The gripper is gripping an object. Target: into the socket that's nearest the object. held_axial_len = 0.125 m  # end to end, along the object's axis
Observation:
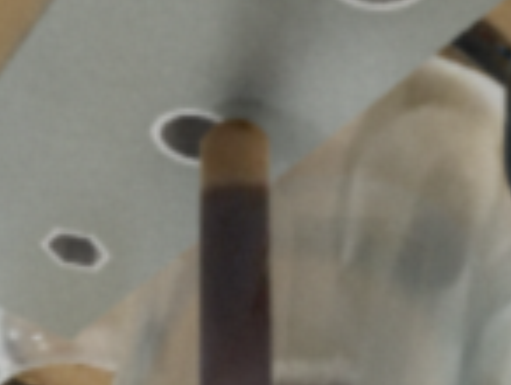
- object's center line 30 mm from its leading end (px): (234,372)
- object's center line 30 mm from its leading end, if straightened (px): (189,366)
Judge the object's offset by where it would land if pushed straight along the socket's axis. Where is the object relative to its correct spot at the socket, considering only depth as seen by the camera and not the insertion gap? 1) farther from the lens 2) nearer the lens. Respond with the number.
2
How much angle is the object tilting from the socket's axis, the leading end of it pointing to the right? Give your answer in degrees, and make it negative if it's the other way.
-9
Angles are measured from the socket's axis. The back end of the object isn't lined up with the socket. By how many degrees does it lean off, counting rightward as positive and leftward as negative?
+9°
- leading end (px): (235,133)
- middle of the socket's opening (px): (196,138)
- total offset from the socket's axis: 7.3 mm
